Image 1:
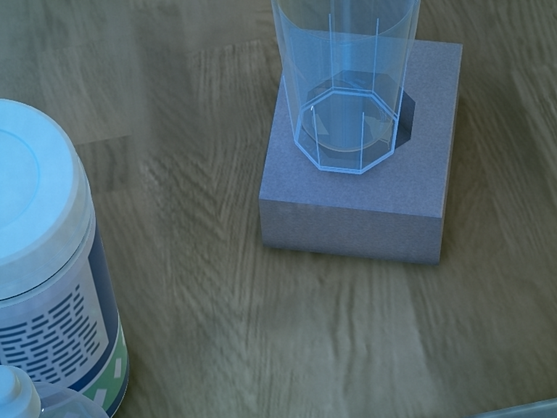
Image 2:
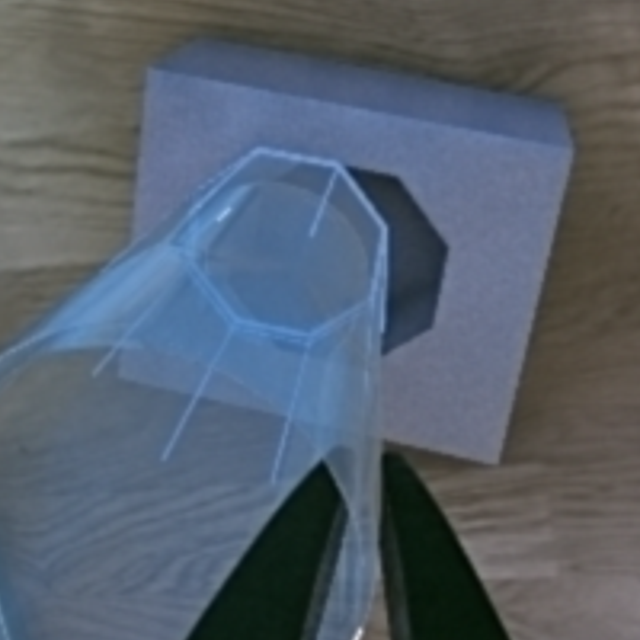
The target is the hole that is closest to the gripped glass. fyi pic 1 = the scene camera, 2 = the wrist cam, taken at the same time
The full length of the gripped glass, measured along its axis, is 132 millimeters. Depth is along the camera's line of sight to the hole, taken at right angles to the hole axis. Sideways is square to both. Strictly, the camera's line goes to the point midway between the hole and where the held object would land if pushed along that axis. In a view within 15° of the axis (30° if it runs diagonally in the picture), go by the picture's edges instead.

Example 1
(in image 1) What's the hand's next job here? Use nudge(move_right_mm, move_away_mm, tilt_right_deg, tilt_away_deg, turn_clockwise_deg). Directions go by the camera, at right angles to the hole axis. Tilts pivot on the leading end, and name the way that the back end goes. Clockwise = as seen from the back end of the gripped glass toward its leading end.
nudge(7.2, 14.5, 0, -1, 0)
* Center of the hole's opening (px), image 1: (358, 115)
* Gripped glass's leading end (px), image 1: (346, 132)
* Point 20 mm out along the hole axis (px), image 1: (358, 95)
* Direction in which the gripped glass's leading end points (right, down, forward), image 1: [0.03, 0.55, 0.83]
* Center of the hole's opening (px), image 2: (335, 266)
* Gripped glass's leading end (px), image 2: (286, 243)
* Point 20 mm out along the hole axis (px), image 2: (324, 294)
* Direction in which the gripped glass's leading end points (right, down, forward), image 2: [0.15, -0.29, 0.95]
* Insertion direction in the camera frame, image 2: [0.17, -0.28, 0.95]
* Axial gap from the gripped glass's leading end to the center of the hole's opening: 3.0 mm
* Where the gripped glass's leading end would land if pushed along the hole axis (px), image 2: (288, 240)
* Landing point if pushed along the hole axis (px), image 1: (346, 135)
